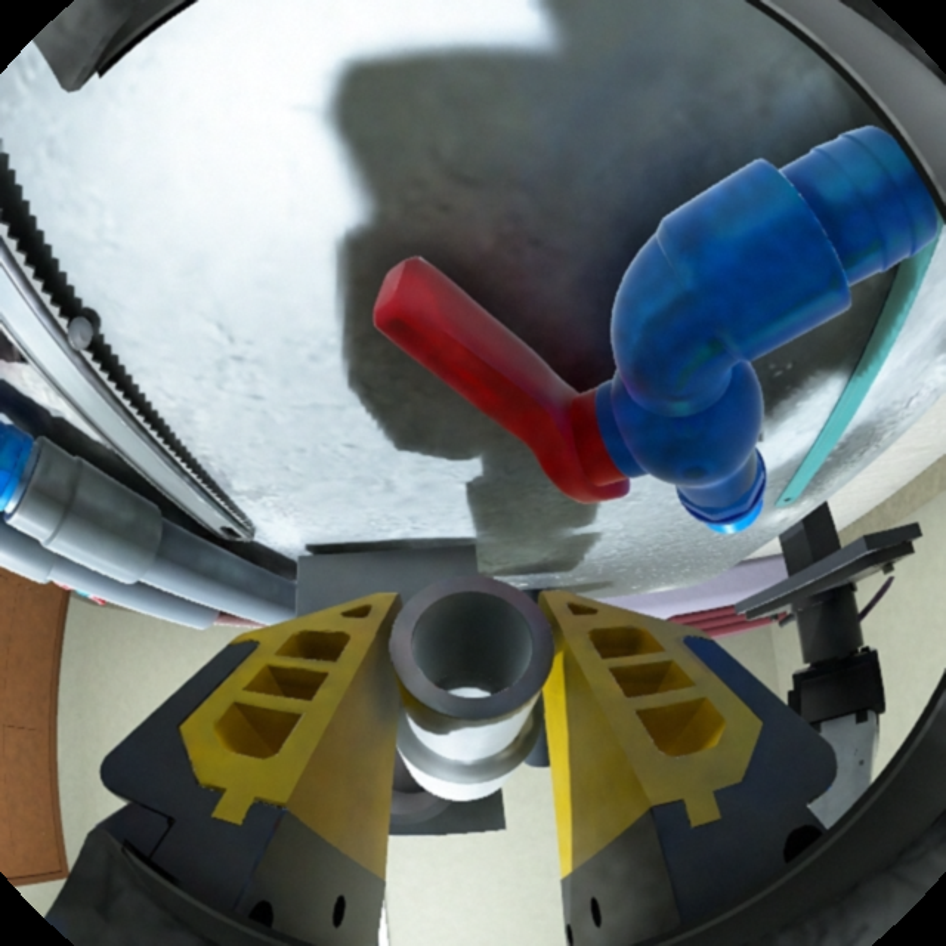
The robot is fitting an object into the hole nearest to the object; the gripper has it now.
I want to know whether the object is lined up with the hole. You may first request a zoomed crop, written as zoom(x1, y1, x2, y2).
zoom(180, 486, 640, 946)
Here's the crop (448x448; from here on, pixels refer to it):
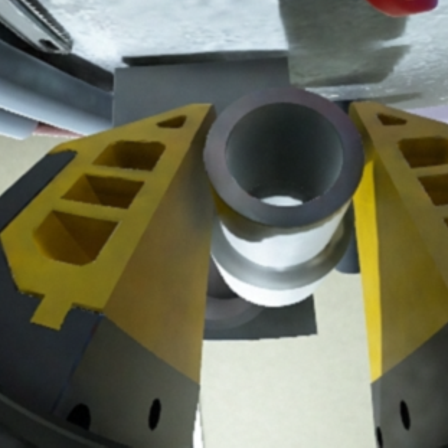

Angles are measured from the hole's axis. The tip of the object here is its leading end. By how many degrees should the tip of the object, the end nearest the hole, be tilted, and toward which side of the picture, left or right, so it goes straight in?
2° to the right

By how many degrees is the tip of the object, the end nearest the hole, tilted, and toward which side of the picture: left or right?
2° to the left

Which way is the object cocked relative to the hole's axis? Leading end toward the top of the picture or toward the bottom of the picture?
down

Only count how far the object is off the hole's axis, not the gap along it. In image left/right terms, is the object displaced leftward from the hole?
No

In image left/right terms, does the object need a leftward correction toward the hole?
Yes

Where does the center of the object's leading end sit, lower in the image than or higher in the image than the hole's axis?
higher

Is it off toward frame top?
Yes
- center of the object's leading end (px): (274, 252)
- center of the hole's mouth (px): (210, 271)
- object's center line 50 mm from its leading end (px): (278, 210)
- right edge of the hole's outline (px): (264, 273)
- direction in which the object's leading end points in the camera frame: [-0.05, 0.76, 0.64]

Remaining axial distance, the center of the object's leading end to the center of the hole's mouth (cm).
Hard to tell from nearly end-on: about 0.00 to 1.50 cm. A side view would settle it.
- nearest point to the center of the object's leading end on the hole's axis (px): (205, 276)
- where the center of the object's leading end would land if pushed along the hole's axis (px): (274, 249)
